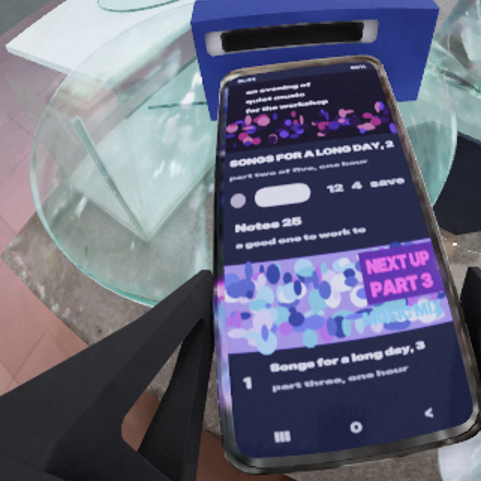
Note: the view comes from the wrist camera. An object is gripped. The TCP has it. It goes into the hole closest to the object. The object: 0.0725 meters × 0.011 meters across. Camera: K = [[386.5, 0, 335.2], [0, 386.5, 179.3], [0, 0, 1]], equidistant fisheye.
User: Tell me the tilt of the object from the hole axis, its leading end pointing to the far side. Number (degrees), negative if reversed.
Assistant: -2
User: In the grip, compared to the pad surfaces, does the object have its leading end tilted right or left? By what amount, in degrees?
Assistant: 8° left
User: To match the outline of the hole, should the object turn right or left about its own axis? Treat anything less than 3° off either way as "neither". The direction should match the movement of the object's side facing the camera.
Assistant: right
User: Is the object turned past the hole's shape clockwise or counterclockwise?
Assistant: counterclockwise
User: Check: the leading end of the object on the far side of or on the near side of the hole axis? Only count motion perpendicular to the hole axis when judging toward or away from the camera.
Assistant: far side
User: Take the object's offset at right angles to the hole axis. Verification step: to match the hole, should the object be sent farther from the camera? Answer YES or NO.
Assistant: NO
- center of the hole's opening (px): (293, 35)
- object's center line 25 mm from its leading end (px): (306, 106)
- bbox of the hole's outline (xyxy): [219, 22, 364, 52]
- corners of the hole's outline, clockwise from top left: (219, 33), (364, 22), (362, 40), (222, 52)
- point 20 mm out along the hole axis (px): (298, 56)
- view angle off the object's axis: 39°
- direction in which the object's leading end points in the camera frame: [-0.15, -0.81, 0.56]
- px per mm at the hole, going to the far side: 1.6
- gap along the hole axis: 26.7 mm
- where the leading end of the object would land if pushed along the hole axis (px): (293, 39)
